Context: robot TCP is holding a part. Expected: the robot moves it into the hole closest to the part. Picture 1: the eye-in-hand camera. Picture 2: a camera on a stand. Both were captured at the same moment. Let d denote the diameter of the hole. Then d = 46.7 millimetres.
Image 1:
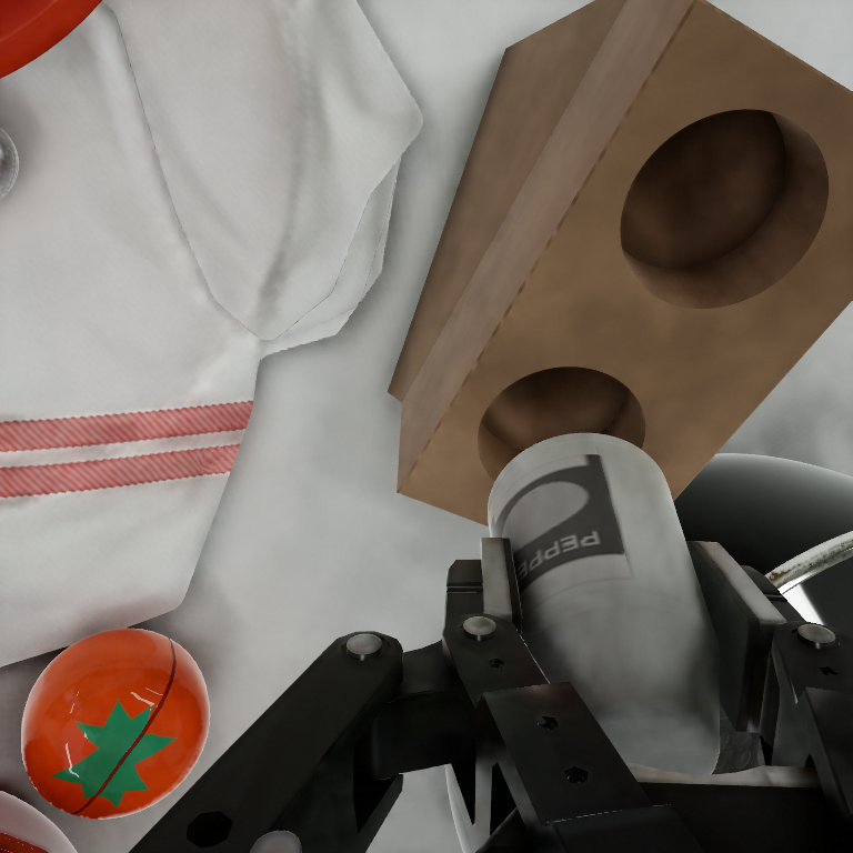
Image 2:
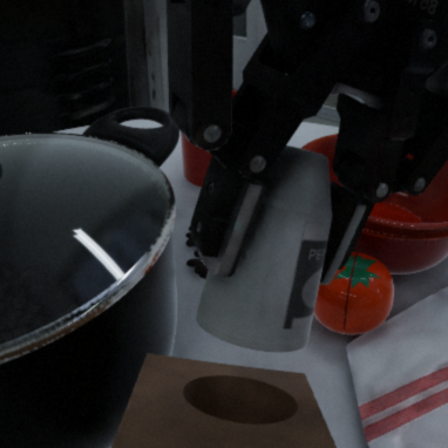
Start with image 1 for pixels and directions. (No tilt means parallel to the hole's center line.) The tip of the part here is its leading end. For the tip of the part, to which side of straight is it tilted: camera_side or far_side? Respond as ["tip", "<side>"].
["tip", "far_side"]
